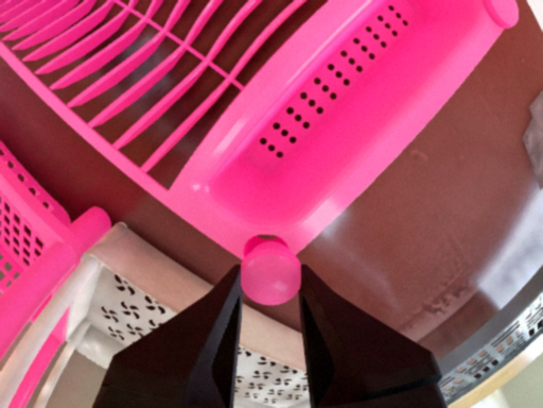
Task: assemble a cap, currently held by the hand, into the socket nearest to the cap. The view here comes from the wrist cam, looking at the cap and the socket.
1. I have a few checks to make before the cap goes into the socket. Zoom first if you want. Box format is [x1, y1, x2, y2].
[220, 210, 330, 320]
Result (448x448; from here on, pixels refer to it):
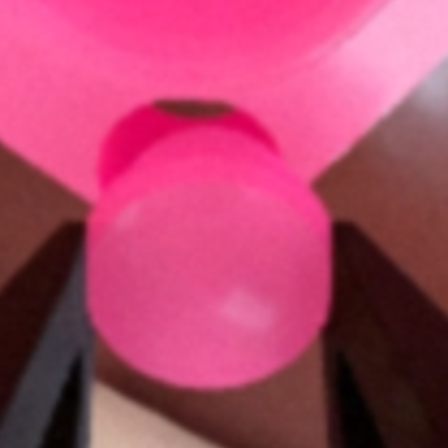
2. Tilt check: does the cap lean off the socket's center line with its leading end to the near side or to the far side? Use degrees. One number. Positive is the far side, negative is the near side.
10
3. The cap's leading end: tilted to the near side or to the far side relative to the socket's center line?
Far side
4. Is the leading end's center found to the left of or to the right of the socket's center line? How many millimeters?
Right, 2.4 mm
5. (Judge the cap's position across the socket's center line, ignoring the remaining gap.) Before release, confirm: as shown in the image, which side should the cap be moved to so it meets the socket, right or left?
Left
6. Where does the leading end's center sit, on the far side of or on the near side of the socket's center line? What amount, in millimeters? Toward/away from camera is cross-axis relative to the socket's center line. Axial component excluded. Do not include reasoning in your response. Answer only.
Far side, 2.8 mm
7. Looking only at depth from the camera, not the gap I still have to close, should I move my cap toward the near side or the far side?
Toward the near side.
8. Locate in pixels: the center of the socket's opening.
(190, 173)
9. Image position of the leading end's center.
(208, 206)
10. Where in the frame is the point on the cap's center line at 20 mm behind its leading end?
(208, 291)
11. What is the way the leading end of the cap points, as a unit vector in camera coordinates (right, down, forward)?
[-0.01, -0.25, 0.97]
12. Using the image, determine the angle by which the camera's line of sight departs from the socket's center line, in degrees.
36°
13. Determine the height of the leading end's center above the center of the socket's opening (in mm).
3.3 mm
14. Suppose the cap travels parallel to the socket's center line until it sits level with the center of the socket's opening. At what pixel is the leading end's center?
(208, 191)
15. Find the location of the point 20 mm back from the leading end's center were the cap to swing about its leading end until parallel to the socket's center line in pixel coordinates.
(205, 316)
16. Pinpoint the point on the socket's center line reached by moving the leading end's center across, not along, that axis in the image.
(189, 188)
